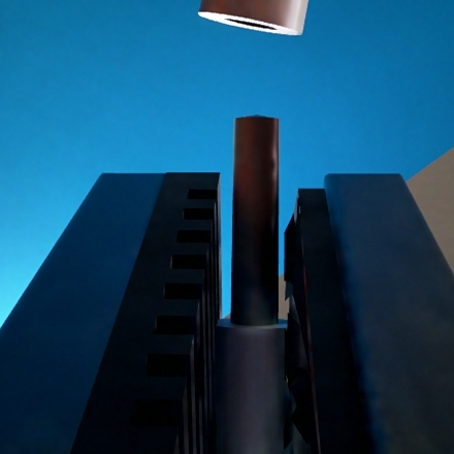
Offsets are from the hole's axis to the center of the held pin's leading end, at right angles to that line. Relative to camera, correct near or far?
Near
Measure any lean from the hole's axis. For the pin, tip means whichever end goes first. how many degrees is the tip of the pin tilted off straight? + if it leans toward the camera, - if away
-3.9°
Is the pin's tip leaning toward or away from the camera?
It's leaning away from the camera.
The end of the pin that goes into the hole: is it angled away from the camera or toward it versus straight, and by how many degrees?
Away from the camera, 3.9°
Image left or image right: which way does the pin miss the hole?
Image right
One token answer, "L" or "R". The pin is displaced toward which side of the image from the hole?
R
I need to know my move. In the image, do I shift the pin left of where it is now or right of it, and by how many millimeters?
Left of it, 1.8 mm
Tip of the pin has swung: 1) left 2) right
1
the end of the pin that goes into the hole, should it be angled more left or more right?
right
